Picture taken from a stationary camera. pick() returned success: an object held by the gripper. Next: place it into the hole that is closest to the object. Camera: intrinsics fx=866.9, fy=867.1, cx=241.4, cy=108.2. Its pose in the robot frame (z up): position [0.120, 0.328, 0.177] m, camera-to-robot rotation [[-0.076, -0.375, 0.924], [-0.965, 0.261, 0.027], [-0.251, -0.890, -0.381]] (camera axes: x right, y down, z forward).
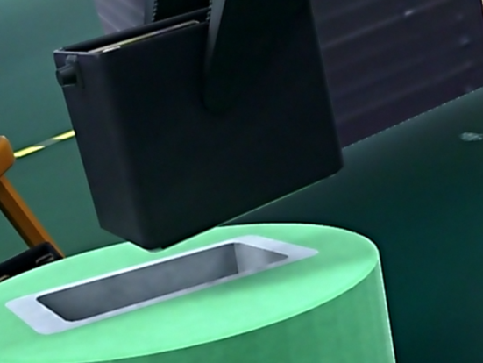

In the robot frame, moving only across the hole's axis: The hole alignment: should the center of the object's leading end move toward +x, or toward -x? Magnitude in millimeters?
+x, 4.6 mm
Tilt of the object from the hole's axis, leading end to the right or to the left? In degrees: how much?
Right, 4°
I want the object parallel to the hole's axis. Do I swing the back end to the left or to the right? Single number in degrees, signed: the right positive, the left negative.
4
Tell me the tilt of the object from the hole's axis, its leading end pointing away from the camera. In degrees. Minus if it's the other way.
8
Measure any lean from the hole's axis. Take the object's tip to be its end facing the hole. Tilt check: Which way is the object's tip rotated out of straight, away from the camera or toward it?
The tip is rotated 8° away from the camera.
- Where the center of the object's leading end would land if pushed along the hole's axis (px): [236, 270]
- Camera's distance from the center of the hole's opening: 19.7 cm
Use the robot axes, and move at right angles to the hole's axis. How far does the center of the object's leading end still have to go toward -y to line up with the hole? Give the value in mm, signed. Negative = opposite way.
-16.5
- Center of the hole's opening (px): [162, 277]
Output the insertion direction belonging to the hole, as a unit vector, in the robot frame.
[-0.32, 0.11, -0.94]
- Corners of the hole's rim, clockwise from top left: [32, 297], [234, 241], [293, 256], [69, 323]
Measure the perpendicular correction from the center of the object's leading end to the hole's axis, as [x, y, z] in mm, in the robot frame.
[4.6, 16.5, 0.3]
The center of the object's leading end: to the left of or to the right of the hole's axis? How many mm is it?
Right, 16.1 mm
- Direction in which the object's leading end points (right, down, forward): [0.22, 0.95, 0.22]
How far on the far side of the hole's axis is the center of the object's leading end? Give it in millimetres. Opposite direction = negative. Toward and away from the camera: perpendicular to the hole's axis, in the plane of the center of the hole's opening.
-5.9
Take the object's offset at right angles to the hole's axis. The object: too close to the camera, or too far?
Too close
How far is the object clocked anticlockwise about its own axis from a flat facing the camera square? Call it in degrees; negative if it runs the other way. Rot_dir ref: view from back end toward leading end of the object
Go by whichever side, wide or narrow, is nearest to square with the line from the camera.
27
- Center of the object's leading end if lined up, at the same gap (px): [151, 209]
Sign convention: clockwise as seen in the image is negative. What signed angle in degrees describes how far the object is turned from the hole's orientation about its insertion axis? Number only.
3
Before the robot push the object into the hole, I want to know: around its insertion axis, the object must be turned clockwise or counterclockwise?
Clockwise
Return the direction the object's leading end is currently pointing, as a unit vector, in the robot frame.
[-0.17, 0.04, -0.98]
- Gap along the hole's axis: 15.4 mm
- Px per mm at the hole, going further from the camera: 1.1
